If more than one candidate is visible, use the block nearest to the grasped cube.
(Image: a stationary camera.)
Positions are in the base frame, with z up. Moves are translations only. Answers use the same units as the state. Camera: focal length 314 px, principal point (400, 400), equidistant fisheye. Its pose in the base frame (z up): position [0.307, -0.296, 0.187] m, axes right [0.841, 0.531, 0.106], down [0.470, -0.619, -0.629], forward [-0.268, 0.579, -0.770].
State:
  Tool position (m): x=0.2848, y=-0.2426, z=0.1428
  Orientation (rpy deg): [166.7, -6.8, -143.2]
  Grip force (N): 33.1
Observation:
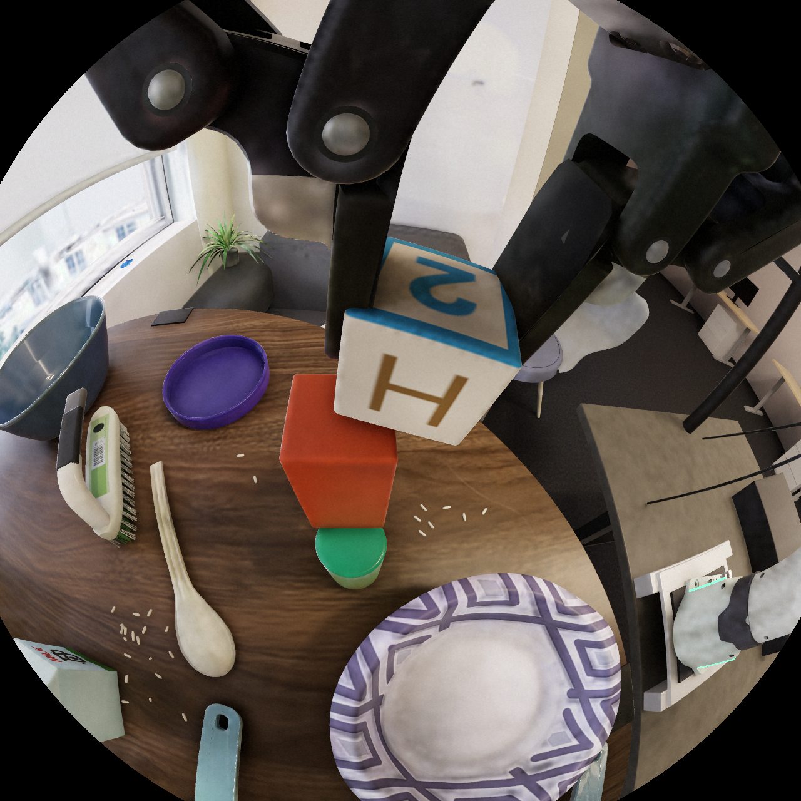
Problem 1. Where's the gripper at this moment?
x=0.2848, y=-0.2426, z=0.1428
